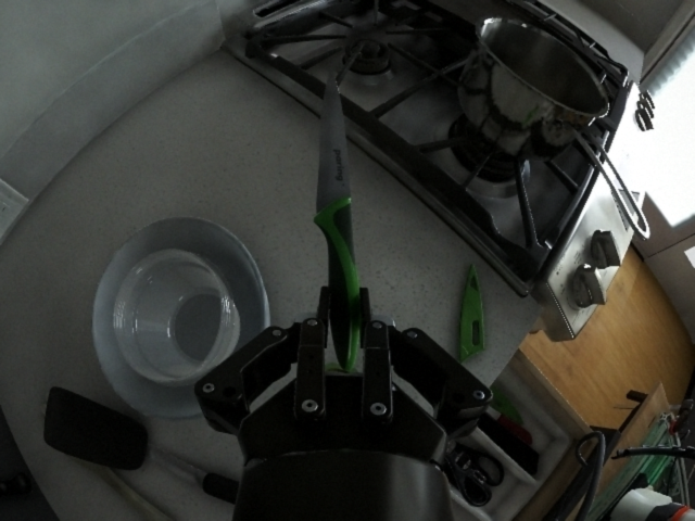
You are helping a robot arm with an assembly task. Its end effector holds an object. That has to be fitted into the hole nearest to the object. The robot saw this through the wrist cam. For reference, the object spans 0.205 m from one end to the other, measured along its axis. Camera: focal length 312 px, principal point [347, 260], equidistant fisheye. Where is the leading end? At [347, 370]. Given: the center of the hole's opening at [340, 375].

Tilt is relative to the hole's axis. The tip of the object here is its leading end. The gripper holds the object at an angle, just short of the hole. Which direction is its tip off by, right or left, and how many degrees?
Right, 15 degrees
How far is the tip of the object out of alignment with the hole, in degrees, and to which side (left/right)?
15 degrees, right
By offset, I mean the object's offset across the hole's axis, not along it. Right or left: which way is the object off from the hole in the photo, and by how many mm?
Right, 4.2 mm
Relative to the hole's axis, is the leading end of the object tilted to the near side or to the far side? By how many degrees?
Far side, 6°
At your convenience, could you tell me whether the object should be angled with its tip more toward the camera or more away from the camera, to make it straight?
Toward
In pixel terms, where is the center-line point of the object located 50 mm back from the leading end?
[343, 306]
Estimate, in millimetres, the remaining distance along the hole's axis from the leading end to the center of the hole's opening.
5.3 mm
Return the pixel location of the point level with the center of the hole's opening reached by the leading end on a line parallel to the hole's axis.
[345, 376]
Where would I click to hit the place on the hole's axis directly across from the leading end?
[341, 369]
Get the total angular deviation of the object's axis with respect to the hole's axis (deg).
16°
